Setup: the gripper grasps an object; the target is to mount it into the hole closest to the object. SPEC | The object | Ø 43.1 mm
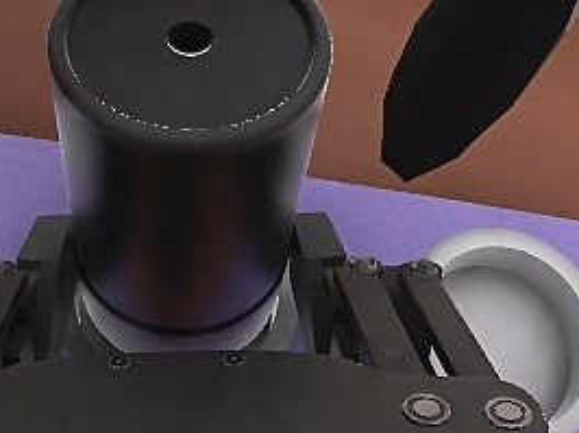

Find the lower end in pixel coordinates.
(179, 275)

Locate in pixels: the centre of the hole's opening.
(176, 288)

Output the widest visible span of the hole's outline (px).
204 px

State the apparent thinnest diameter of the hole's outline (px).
188 px

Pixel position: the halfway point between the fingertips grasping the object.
(182, 249)

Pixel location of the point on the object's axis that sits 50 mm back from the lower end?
(185, 137)

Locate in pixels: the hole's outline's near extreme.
(171, 387)

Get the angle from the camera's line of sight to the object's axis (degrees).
27°

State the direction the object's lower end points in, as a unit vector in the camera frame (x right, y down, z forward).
[0.02, 0.52, 0.85]

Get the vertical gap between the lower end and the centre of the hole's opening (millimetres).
7.1 mm

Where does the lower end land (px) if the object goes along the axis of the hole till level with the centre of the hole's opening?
(179, 288)

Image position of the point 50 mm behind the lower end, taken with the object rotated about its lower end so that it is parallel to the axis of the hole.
(185, 151)

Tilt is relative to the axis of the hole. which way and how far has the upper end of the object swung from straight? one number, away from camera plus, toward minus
+3°
